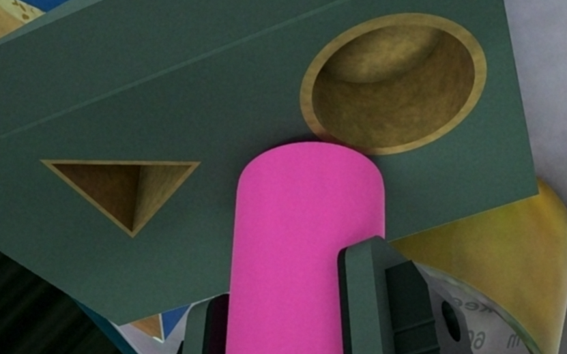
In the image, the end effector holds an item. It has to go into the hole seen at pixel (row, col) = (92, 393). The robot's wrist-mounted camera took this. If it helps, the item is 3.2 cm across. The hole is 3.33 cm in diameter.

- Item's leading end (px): (310, 190)
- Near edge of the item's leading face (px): (296, 141)
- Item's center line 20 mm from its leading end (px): (310, 271)
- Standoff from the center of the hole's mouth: 5.7 mm
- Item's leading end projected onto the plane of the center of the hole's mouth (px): (308, 170)
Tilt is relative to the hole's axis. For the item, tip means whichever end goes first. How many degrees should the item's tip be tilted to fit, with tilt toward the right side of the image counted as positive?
-6°
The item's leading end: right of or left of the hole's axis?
Left
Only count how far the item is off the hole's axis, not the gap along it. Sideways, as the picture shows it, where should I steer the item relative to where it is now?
Further right
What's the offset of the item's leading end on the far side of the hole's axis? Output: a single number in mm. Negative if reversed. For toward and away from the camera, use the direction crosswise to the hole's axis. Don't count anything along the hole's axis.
18.6
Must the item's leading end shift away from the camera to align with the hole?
No
